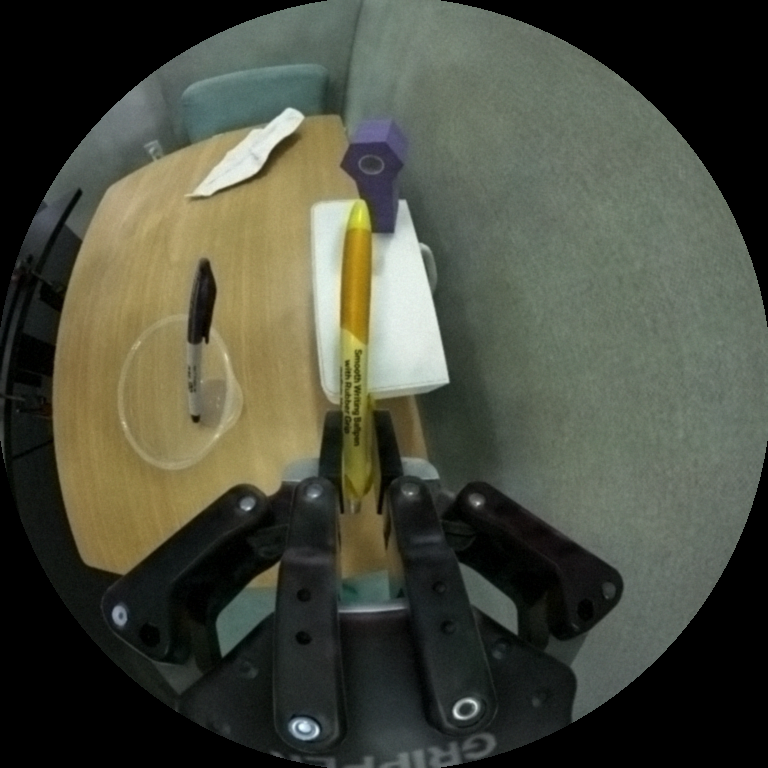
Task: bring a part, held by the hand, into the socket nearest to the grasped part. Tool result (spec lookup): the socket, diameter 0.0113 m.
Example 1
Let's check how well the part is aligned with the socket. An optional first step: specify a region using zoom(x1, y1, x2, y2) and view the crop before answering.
zoom(270, 140, 430, 300)
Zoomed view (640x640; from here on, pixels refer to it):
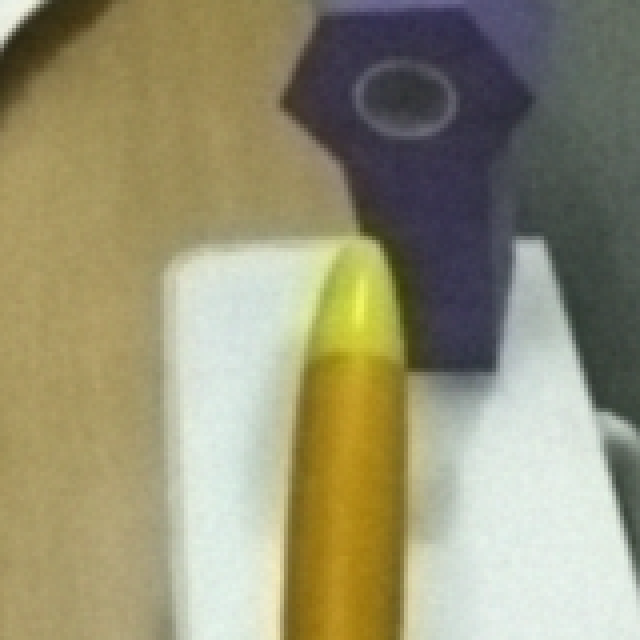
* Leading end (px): (360, 245)
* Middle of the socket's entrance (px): (405, 99)
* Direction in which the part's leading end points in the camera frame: [0.02, -0.99, -0.14]
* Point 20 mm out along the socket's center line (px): (378, 187)
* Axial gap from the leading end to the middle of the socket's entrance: 31.6 mm
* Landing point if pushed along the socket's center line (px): (405, 97)

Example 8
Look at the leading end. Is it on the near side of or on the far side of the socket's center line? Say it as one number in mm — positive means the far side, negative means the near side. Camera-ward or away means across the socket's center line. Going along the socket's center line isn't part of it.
-0.4

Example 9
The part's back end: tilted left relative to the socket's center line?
No

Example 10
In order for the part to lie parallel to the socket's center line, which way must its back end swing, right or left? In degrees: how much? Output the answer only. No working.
10 deg left

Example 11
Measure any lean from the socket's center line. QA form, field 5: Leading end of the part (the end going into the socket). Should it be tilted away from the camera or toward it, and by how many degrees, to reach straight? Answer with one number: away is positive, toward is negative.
17°
